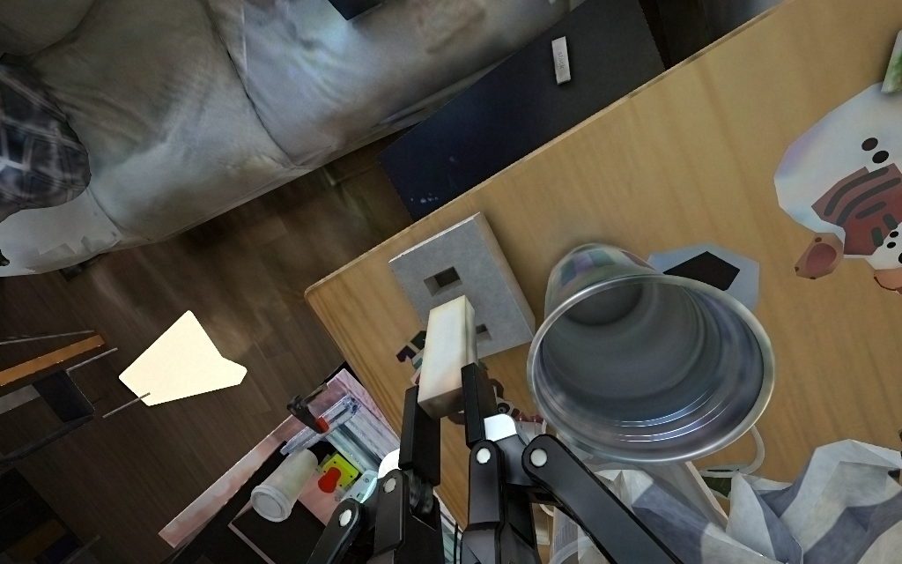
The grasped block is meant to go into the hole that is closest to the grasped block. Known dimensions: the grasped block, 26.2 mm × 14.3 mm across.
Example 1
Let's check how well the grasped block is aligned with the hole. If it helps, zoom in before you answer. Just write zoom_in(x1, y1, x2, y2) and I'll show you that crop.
zoom_in(340, 220, 530, 410)
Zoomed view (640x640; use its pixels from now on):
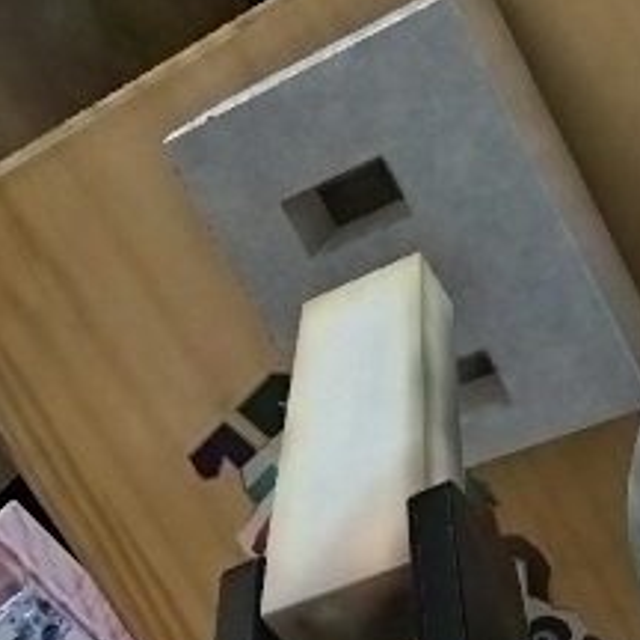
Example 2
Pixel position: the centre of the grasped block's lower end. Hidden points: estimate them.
[377, 303]
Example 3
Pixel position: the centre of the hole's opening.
[345, 208]
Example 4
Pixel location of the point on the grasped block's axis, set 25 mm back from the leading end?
[374, 384]
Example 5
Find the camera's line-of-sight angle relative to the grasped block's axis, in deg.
34 deg
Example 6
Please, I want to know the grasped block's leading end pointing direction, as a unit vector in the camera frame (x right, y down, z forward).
[0.03, -0.49, 0.87]
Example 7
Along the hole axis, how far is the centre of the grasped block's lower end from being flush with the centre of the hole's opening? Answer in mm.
29.8 mm
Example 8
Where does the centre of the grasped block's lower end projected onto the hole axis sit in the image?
[305, 258]
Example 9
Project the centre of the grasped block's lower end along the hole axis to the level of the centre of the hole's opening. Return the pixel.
[409, 249]
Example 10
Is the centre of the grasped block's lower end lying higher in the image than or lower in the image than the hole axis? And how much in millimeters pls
lower, 8.2 mm
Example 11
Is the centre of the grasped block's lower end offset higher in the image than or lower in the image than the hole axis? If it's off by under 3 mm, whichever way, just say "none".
lower
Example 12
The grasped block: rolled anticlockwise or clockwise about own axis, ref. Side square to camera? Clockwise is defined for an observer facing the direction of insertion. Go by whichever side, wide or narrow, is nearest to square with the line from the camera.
anticlockwise
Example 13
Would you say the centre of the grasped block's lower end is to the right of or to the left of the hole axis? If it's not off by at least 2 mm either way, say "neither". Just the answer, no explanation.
right
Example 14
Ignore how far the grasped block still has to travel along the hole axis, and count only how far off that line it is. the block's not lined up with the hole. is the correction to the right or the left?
to the left
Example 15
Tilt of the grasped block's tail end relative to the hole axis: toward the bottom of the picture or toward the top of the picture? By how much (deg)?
down, 10 deg
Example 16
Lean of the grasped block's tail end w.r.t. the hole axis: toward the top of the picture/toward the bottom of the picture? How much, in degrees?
down, 10 deg
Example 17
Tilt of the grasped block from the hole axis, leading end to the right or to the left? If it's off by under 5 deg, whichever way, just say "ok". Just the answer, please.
left
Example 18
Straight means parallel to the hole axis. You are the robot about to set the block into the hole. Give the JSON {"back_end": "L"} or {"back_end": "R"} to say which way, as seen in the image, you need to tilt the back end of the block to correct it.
{"back_end": "L"}
